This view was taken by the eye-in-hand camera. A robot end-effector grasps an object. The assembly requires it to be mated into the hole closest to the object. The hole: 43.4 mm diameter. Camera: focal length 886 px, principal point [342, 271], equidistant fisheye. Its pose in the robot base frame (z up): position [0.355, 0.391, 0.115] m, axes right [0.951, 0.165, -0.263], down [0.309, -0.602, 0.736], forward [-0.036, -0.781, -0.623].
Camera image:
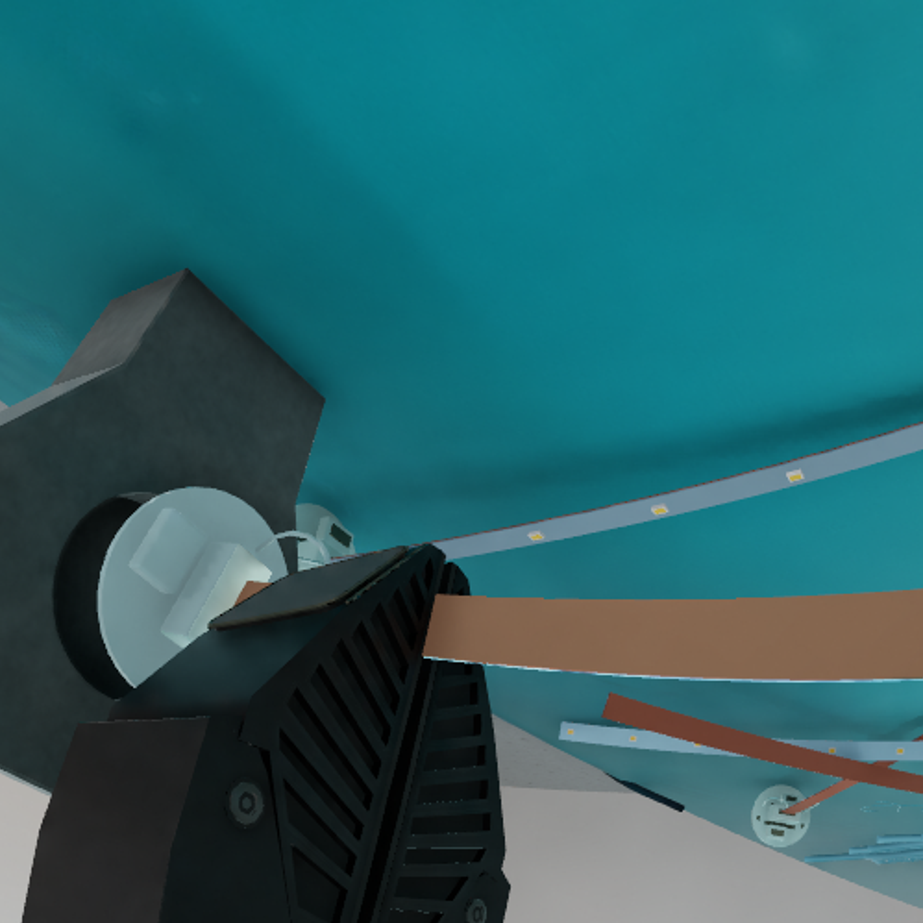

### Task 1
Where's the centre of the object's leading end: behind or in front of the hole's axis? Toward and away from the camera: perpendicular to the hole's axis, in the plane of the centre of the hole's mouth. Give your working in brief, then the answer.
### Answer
Leading end at [195, 598], hole at [147, 598]
Gap along the axis ≈ 16.6 mm
Pushed straight in, it lands at [143, 597]
Its miss has a component of 3.3 px toward the viewer
Scale that way ≈ 4.07 px/mm
Offset = 3.3 / 4.07 = 0.8 mm
So: In front
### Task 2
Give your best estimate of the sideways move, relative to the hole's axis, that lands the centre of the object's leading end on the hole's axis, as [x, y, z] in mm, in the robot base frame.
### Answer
[0.6, -0.5, -0.1]
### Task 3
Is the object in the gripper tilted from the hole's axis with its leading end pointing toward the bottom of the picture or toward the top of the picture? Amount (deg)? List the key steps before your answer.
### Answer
Leading end at [195, 598]
50 mm back along its center line: [395, 619]
If it were straight, that would be at [410, 595]
The difference has a component of 23.1 px toward the bottom of the picture
At about 6.75 px/mm, that's 23.1 / 6.75 = 3.4 mm
Its rear end leans asin(3.4 / 50) = 4° that way, so its leading end points toward the top of the picture
So: 4 degrees up
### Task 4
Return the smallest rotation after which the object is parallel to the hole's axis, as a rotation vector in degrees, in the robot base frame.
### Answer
[-4, 3, -2]
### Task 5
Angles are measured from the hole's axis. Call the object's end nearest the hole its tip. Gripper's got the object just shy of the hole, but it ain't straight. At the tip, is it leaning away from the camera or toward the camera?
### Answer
Away
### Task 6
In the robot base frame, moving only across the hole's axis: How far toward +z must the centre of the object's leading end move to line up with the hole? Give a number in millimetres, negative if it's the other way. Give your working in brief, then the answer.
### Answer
Move toward the bottom of the picture ≈ 0.2 mm, along [0.32, -0.28, 0.90]
Move away from the viewer ≈ 0.8 mm, along [0.69, -0.59, -0.43]
z: 0.2 × 0.9 + 0.8 × -0.43 = -0.2 mm
So: -0.2
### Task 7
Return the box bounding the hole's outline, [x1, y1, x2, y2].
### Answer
[53, 491, 228, 704]
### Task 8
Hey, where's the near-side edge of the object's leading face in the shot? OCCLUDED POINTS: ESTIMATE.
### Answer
[95, 595]
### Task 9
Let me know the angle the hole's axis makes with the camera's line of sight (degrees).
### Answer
36
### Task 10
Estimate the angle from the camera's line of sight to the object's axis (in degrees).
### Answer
35
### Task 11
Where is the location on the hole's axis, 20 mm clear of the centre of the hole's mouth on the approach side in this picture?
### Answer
[210, 600]
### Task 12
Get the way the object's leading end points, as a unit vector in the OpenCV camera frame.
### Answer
[-0.69, 0.21, 0.69]
